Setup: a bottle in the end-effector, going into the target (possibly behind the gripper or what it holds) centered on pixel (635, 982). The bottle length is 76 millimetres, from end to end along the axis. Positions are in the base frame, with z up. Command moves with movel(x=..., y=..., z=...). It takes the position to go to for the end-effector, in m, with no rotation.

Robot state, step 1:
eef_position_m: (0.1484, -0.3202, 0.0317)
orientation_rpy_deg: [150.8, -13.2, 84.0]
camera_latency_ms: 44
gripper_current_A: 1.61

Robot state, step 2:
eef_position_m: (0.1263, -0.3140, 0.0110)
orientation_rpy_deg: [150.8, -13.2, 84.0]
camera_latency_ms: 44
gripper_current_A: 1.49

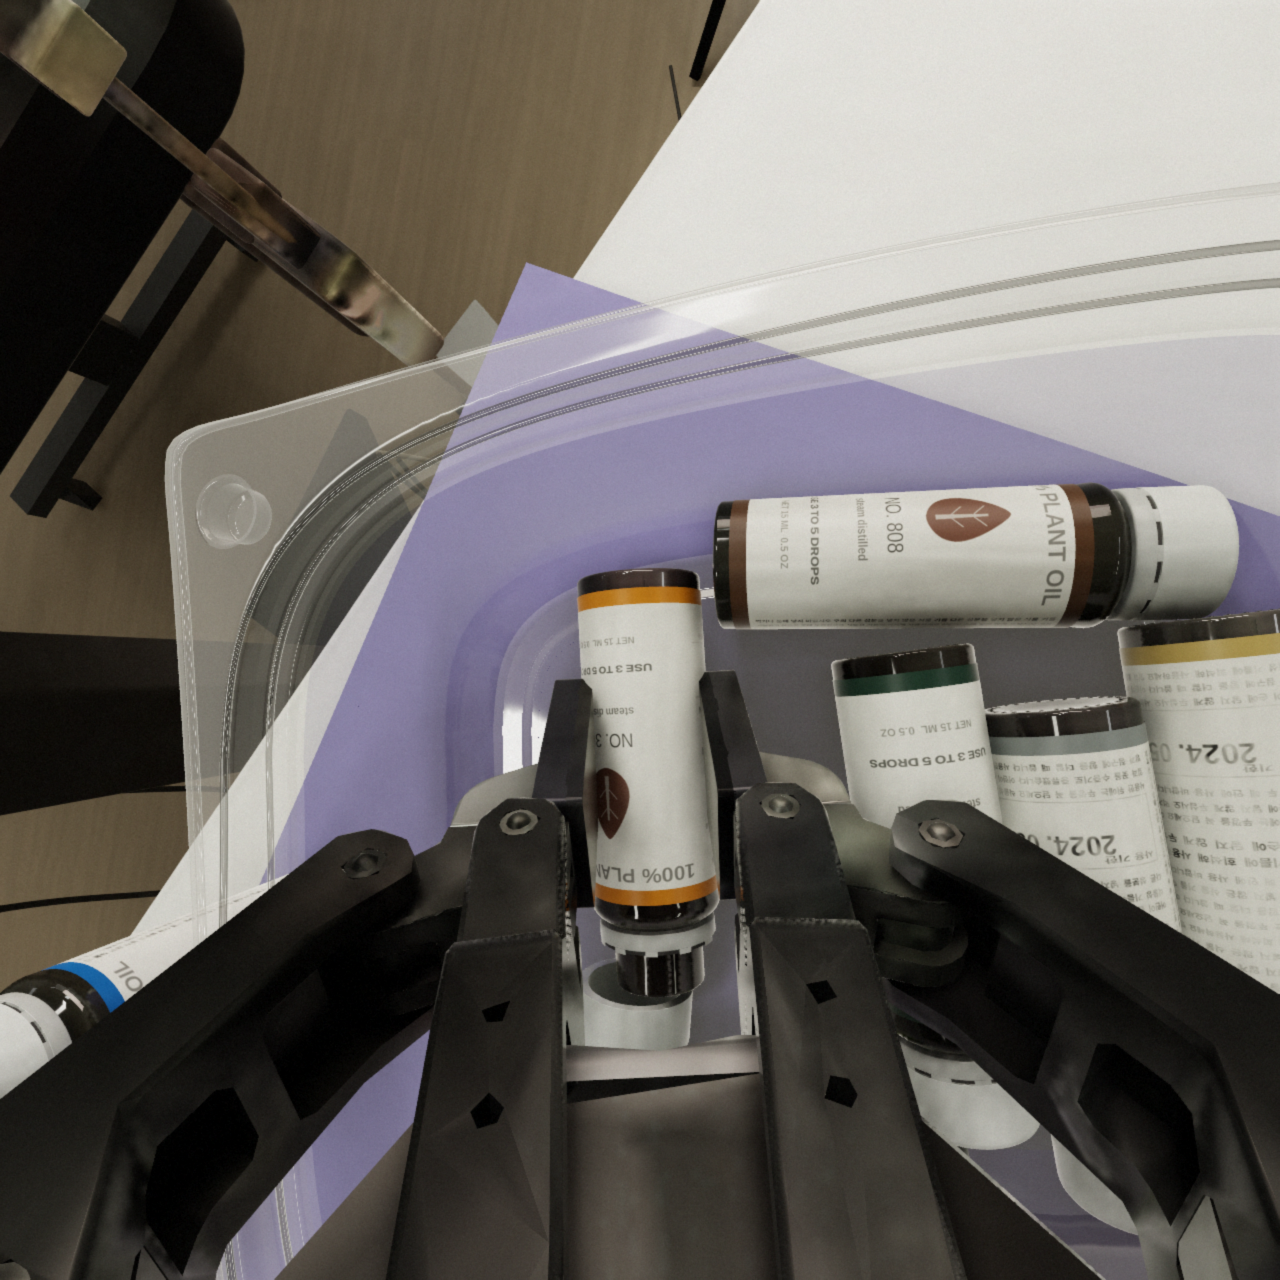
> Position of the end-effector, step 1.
(0.1484, -0.3202, 0.0317)

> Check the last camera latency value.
44 ms
